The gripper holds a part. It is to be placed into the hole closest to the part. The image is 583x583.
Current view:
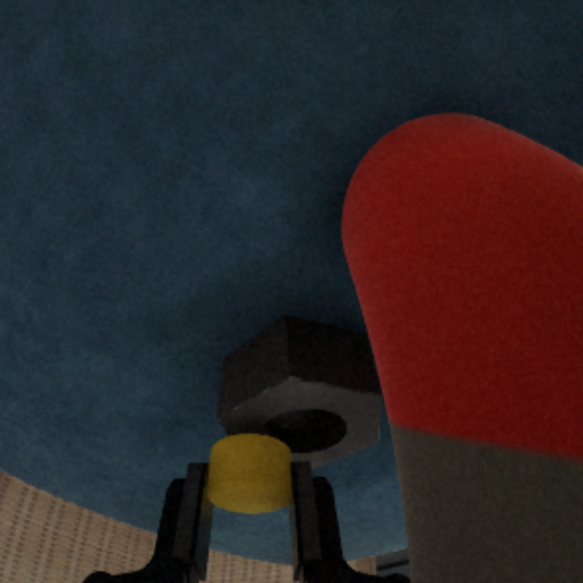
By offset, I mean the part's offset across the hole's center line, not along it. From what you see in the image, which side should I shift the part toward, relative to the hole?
The right

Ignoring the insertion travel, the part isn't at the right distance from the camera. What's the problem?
It's too far from the camera.
